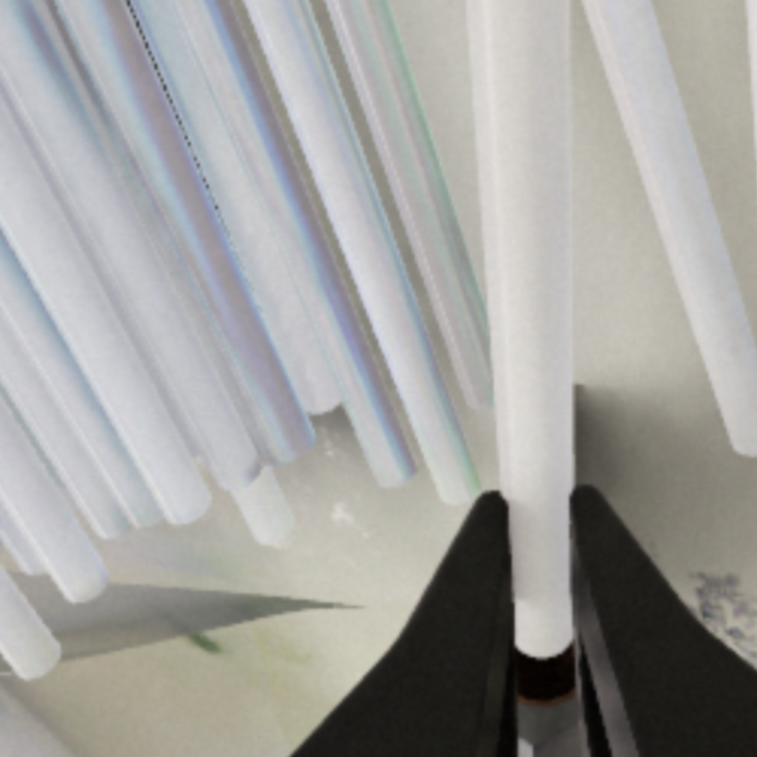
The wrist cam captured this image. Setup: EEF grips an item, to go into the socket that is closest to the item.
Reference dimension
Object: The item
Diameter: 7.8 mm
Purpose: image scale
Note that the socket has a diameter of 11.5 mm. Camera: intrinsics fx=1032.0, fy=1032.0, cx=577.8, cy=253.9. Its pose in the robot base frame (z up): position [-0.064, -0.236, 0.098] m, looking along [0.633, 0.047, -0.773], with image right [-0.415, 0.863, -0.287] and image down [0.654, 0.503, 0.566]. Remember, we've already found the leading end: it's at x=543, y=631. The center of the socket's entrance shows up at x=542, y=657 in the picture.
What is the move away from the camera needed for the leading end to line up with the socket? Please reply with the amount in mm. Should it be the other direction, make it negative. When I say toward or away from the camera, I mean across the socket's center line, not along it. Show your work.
Leading end at x=543, y=631, socket at x=542, y=657
Gap along the axis ≈ 3.1 mm
Pushed straight in, it lands at x=543, y=645
Its miss has a component of 11.8 px further from the camera
Scale that way ≈ 7.29 px/mm
Offset = 11.8 / 7.29 = 1.6 mm
Answer: -1.6

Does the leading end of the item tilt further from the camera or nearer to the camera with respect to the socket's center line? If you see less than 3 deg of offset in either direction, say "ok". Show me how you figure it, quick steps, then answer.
If it were straight, the item would be seen about 34° from end-on
It's seen about 33° from end-on
Its rear end leans 34 - 33 = 1° nearer to the camera, so its leading end points further from the camera
Answer: ok

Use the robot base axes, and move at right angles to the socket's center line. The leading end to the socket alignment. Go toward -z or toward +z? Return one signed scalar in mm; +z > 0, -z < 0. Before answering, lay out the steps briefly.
Move to the right ≈ -0.2 mm, along [-0.41, 0.84, -0.35]
Move further from the camera ≈ -1.6 mm, along [0.15, -0.32, -0.94]
z: -0.2 × -0.35 + -1.6 × -0.94 = 1.6 mm
Answer: 1.6

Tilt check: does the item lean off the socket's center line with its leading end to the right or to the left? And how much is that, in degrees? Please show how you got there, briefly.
Leading end at x=543, y=631
50 mm back along its center line: x=530, y=320
If it were straight, that would be at x=529, y=314
The difference has a component of 0.9 px to the right
At about 10.74 px/mm, that's 0.9 / 10.74 = 0.1 mm
Its rear end leans asin(0.1 / 50) = 0° that way
Answer: 0 deg

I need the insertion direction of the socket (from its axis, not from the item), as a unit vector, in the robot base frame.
[0.90, 0.44, 0.00]

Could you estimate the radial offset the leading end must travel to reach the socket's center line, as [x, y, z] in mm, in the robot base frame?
[-0.1, 0.3, 1.6]
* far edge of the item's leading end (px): x=541, y=603
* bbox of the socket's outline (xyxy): [495, 617, 588, 700]
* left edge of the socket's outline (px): x=495, y=660
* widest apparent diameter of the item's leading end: 63 px
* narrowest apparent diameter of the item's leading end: 55 px
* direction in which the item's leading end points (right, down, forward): [0.00, 0.80, 0.60]
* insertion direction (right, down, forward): [0.01, 0.81, 0.59]
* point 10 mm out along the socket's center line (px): x=539, y=608
